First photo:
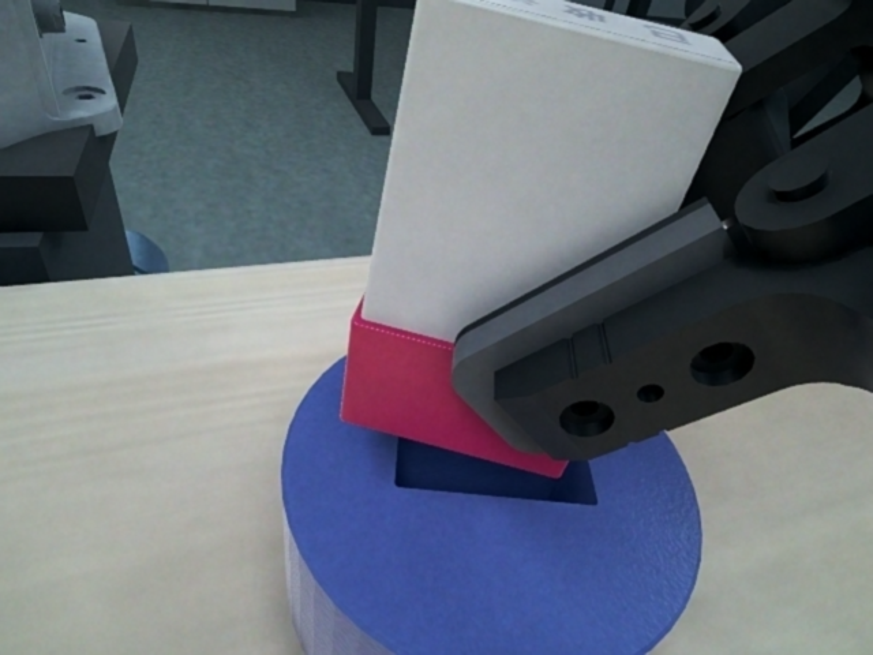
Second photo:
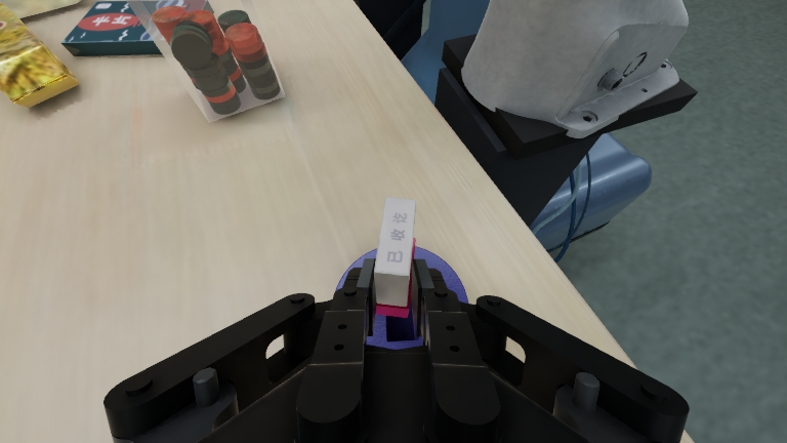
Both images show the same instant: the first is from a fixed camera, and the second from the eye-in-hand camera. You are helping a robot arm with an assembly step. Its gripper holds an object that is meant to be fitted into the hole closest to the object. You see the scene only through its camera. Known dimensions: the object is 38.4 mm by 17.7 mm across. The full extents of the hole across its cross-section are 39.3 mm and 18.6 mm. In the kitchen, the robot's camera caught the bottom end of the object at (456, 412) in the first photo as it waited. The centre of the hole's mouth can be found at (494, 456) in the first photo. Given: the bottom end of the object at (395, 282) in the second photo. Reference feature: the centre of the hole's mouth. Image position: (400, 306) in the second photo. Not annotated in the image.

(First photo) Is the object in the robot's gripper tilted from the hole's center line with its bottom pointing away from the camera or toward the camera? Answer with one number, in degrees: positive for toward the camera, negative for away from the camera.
0.7
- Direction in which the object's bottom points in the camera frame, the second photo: [0.00, 0.47, 0.89]

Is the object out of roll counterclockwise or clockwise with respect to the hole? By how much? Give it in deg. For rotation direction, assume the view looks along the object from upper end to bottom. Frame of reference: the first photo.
Clockwise, 10.0°
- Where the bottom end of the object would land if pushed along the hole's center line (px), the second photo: (395, 289)
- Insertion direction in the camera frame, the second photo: [0.00, 0.50, 0.87]
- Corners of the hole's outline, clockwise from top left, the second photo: (383, 276), (413, 274), (419, 339), (386, 341)

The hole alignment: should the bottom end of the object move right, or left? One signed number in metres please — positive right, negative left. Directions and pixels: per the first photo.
0.0092

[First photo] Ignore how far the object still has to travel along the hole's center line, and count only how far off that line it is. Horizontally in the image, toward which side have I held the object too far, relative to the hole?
The left.
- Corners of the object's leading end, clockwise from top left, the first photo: (367, 353), (561, 404), (560, 480), (338, 420)
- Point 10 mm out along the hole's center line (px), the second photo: (400, 301)

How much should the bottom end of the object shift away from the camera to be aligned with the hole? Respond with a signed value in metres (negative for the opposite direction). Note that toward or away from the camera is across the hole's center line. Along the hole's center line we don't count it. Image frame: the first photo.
0.0051

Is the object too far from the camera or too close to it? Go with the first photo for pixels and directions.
Too close to the camera, by 5.1 mm.

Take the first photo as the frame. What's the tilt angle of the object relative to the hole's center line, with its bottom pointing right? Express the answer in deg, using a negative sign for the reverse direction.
-2.0
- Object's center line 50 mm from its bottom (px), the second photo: (396, 248)

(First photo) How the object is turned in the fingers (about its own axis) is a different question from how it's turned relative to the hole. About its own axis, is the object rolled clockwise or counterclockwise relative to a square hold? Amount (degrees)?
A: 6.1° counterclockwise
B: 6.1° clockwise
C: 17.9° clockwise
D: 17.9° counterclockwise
B
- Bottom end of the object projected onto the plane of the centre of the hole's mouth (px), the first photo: (444, 461)
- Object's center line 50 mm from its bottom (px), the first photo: (538, 147)
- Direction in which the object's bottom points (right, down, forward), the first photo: [-0.18, 0.75, 0.64]

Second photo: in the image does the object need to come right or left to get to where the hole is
right

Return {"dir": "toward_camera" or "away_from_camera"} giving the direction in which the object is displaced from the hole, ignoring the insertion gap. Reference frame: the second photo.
{"dir": "away_from_camera"}

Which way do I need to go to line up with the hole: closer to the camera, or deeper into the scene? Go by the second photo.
Closer to the camera.
